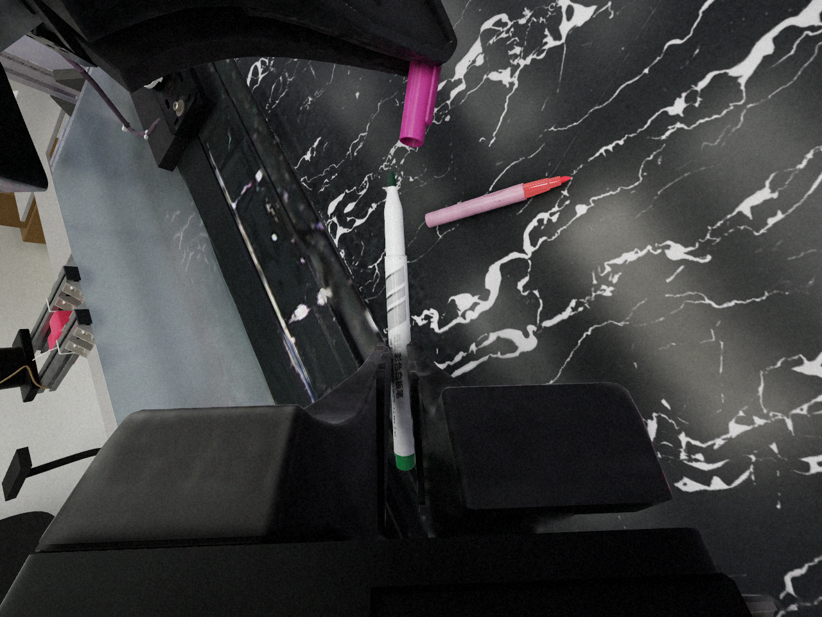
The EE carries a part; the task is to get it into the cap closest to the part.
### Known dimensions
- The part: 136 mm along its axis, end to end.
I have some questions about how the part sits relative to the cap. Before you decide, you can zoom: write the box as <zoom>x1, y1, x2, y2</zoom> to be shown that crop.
<zoom>320, 120, 470, 270</zoom>
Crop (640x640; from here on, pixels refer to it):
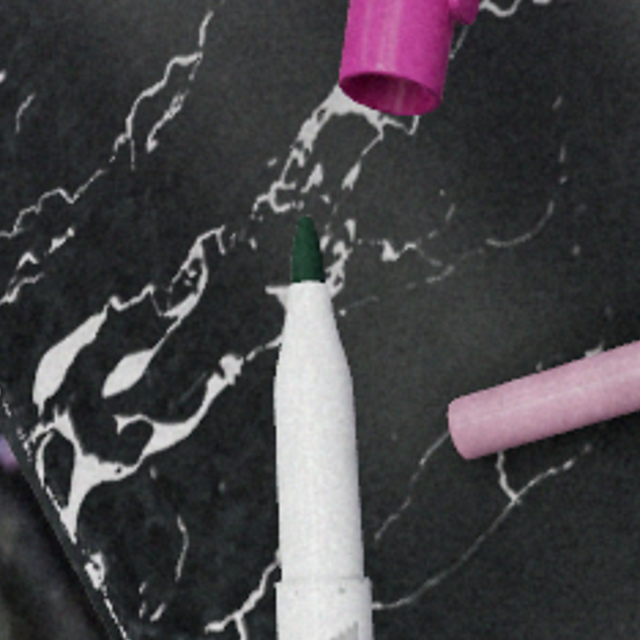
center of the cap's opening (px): [389, 94]
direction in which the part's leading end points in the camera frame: [-0.04, -0.99, -0.13]
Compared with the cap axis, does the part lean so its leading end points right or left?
left
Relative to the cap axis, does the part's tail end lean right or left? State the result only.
right
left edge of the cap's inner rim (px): [345, 85]
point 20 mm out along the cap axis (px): [358, 292]
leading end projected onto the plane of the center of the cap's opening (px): [328, 60]
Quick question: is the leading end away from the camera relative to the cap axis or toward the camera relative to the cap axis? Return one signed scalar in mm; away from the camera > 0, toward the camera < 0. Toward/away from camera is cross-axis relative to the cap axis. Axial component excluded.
-5.3
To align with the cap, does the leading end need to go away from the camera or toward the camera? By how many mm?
away, 5.3 mm
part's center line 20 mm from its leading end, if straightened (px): [275, 417]
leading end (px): [305, 215]
